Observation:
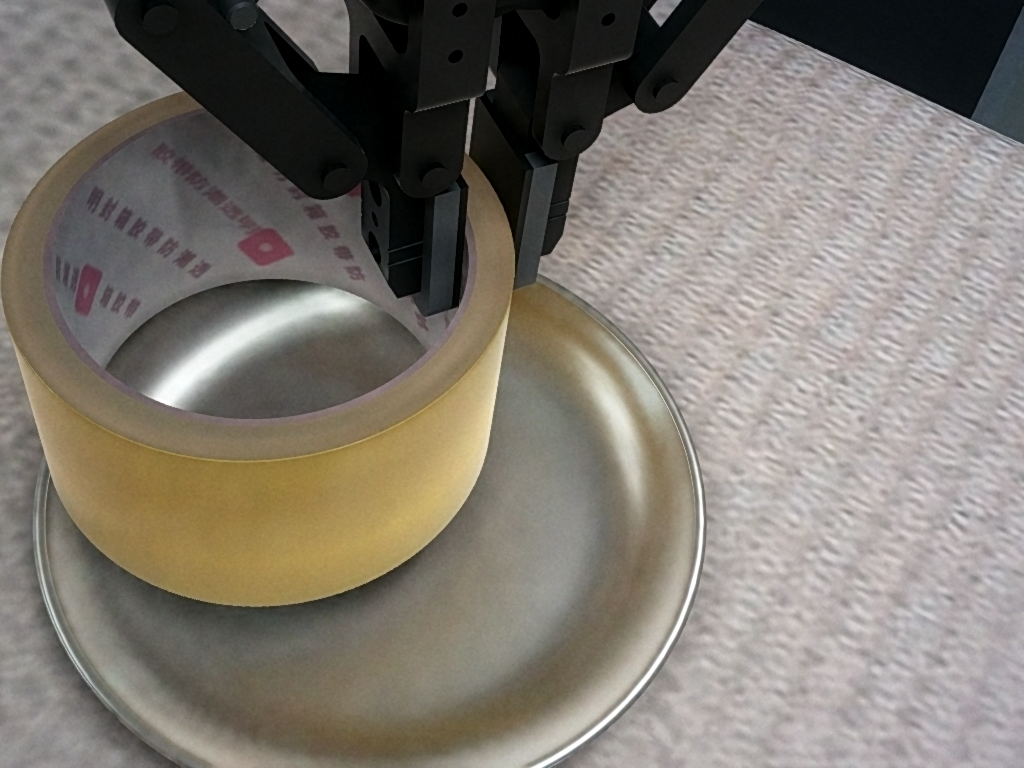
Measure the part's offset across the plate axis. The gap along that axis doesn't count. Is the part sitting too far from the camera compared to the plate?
Yes
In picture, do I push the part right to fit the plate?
Yes
